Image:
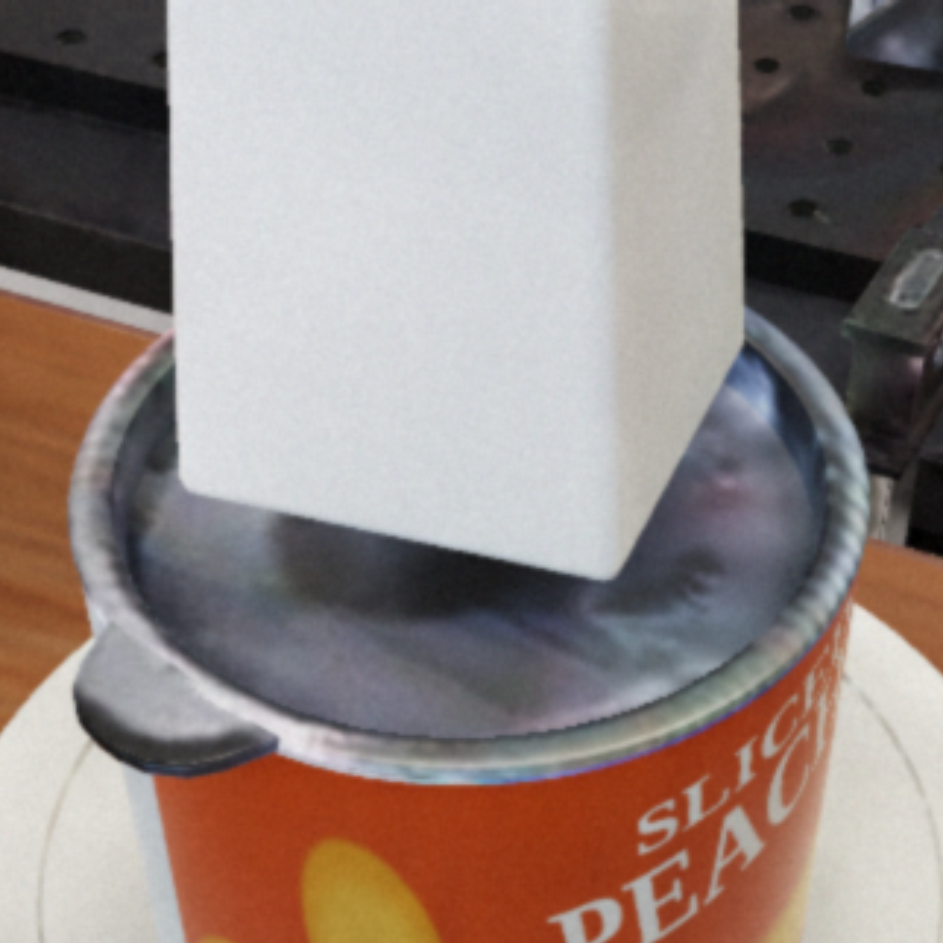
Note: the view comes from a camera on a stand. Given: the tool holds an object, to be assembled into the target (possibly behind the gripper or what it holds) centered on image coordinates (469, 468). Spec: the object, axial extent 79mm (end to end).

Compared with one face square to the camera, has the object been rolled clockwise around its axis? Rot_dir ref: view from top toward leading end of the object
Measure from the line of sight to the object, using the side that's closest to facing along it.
Yes
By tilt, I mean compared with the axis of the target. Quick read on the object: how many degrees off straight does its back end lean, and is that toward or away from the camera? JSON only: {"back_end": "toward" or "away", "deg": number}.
{"back_end": "away", "deg": 7}
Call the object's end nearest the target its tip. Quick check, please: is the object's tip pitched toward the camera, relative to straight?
Yes
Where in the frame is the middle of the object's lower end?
(473, 419)
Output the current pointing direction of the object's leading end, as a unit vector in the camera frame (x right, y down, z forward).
[0.01, 0.76, 0.65]
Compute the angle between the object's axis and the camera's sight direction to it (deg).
57°
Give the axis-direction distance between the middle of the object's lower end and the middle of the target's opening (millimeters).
5 mm
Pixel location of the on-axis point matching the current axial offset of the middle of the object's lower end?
(468, 421)
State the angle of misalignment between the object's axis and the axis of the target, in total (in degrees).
7°
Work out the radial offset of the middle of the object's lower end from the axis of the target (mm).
1 mm
